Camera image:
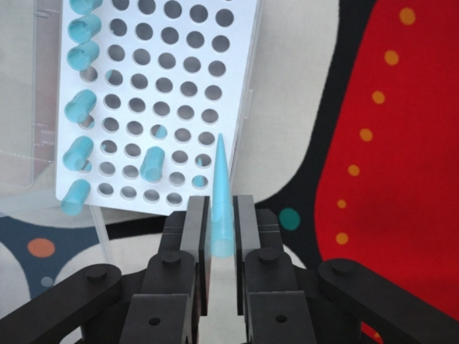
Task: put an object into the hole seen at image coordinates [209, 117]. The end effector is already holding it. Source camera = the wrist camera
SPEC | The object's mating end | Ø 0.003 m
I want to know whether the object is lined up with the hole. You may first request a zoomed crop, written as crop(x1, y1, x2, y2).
crop(150, 70, 260, 180)
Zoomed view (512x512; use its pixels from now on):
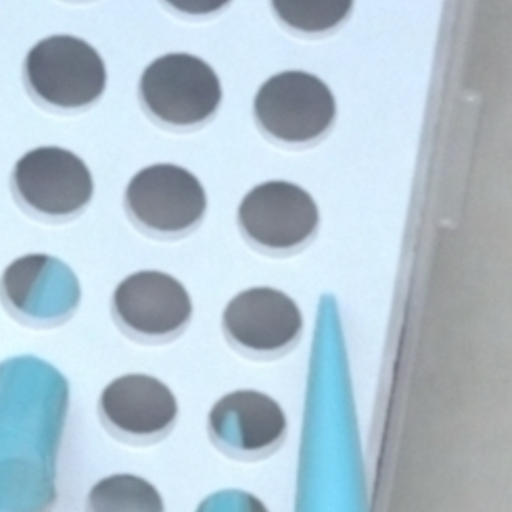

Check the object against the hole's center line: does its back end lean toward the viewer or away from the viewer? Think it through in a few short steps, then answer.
Leading end at (327, 299)
30 mm back along its center line: (331, 487)
If it were straight, that would be at (323, 417)
The difference has a component of 73.3 px away from the viewer
At about 11.1 px/mm, that's 73.3 / 11.1 = 6.6 mm
Its back end leans asin(6.6 / 30) = 13° that way, so its leading end points toward the viewer
Answer: away

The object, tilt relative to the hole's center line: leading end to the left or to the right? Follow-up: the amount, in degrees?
left, 2°

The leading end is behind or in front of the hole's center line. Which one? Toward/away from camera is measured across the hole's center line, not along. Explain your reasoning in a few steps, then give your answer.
Leading end at (327, 299), hole at (277, 221)
Gap along the axis ≈ 2.5 mm
Pushed straight in, it lands at (327, 290)
Its miss has a component of 65.5 px away from the viewer
Scale that way ≈ 10.16 px/mm
Offset = 65.5 / 10.16 = 6.4 mm
Answer: behind

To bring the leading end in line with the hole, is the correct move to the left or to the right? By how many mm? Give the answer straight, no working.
left, 5.1 mm

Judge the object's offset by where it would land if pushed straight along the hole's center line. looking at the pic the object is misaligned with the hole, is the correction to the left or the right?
to the left
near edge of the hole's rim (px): (280, 182)
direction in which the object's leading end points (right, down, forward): [-0.02, -0.58, 0.81]
